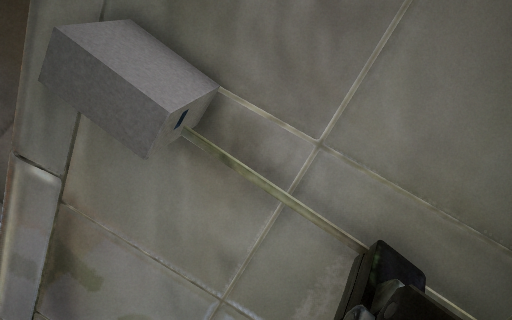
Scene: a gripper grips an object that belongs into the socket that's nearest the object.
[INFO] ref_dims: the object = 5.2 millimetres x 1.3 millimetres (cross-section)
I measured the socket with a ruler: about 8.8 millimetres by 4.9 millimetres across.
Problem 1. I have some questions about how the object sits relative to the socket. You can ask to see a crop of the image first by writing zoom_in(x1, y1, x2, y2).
zoom_in(130, 80, 240, 190)
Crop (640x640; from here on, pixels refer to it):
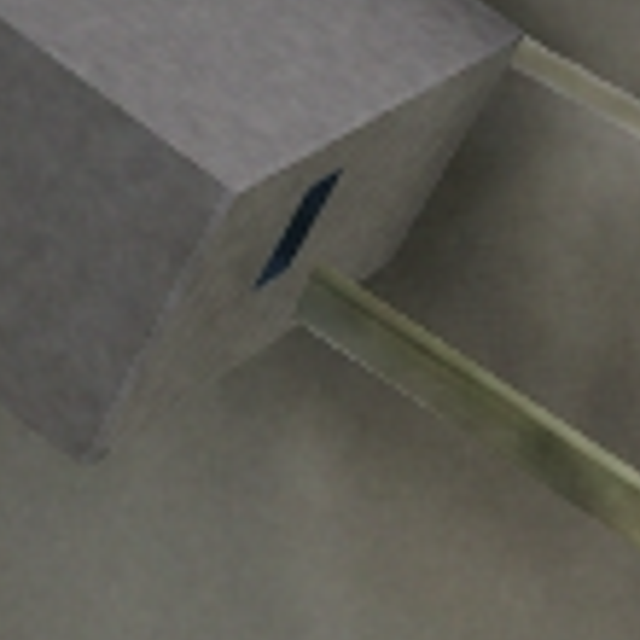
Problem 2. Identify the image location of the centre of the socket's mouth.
(298, 229)
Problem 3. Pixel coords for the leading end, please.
(306, 290)
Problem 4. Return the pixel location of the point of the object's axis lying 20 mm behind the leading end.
(565, 462)
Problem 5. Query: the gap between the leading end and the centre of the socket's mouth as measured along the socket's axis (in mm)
3.3 mm
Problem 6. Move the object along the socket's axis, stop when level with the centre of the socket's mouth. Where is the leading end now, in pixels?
(264, 259)
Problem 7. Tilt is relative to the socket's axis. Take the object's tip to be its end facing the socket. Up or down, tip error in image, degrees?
Down 3°
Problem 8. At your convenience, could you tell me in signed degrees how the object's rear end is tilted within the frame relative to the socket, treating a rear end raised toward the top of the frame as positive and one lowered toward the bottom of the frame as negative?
+3°
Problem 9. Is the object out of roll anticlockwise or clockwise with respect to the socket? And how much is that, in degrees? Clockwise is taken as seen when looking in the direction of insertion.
Unclear from this view: somewhere between 6 degrees anticlockwise and 40 degrees anticlockwise. I'd look again from closer, or from another side.
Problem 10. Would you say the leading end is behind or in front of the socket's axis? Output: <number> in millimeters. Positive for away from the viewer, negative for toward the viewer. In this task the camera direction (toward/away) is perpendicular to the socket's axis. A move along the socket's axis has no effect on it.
-2.4
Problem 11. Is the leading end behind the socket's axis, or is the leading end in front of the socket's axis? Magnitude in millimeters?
In front, 2.4 mm
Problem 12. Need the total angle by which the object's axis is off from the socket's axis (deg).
5 degrees
